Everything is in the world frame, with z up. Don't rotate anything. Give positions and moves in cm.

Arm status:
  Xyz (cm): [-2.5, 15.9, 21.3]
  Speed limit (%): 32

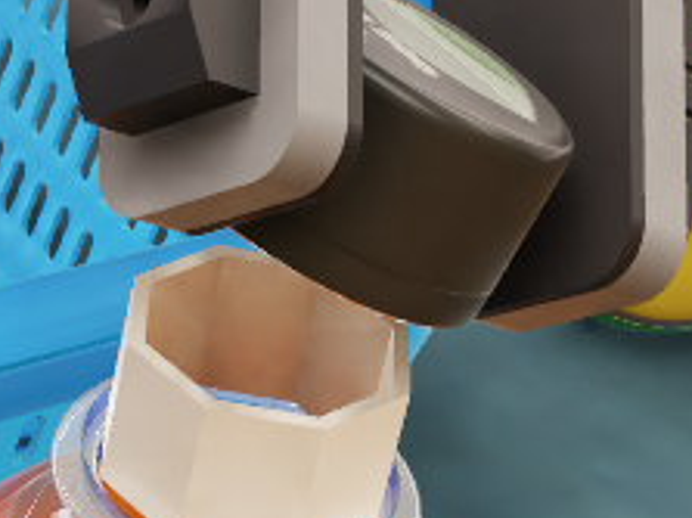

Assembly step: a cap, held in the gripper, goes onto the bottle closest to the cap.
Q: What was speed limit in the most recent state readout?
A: 32%
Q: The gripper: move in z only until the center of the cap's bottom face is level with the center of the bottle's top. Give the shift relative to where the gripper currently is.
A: [0.0, 0.0, -1.3]
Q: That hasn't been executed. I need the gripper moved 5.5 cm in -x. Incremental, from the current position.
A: [-5.5, 0.0, 0.0]
